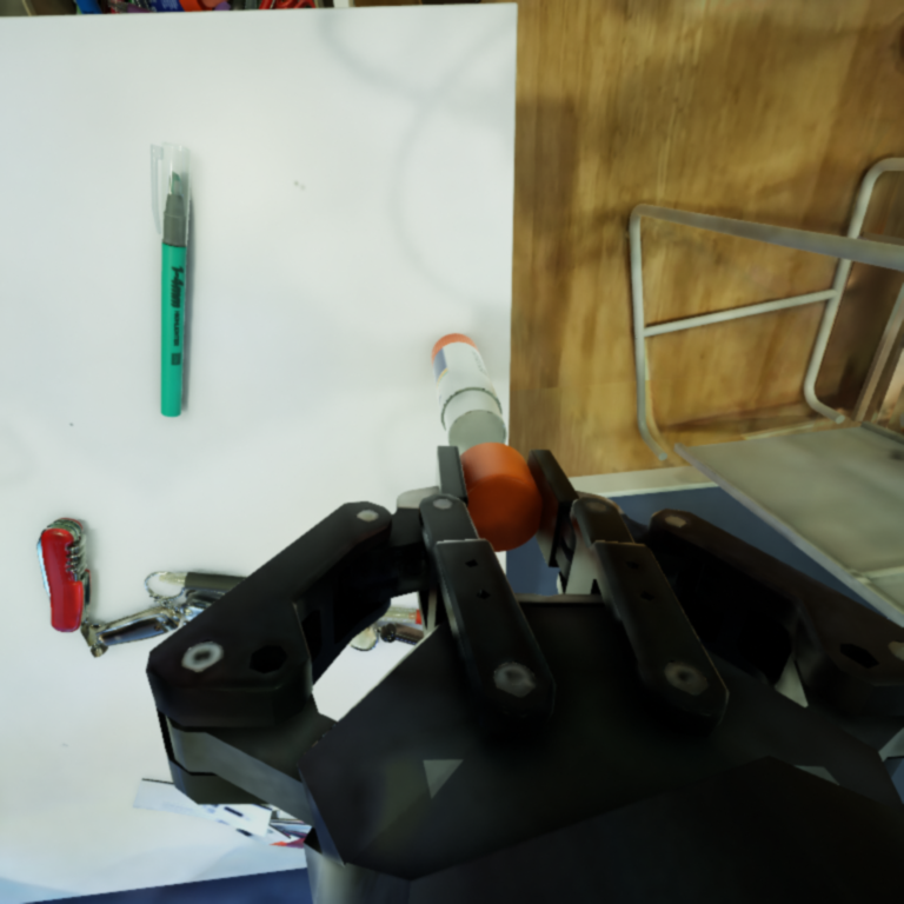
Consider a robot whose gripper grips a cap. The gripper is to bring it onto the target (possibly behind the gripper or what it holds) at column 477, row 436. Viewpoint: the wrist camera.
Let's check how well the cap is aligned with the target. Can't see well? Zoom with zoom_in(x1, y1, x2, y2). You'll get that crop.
zoom_in(370, 370, 570, 570)
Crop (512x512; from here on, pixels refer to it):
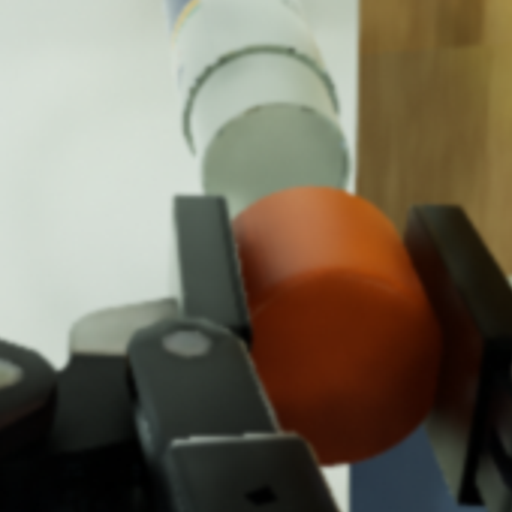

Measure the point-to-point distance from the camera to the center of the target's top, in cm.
20.2 cm

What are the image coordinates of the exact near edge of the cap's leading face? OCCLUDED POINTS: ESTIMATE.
[281, 189]

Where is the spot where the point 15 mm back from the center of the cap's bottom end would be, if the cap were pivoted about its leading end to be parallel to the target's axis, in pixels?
[325, 344]

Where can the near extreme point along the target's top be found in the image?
[257, 105]

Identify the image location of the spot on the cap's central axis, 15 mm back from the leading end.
[322, 332]

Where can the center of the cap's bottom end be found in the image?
[306, 279]

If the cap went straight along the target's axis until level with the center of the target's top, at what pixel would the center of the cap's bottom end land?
[275, 168]

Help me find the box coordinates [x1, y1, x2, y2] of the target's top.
[200, 102, 351, 236]

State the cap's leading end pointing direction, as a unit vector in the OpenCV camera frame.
[-0.06, -0.40, 0.92]

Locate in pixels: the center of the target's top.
[276, 171]

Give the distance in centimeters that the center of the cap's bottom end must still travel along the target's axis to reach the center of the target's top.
3.2 cm

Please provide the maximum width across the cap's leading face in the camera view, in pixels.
203 px

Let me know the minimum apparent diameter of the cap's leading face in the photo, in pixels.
179 px

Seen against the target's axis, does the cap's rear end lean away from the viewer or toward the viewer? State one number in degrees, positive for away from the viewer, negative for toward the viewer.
-7
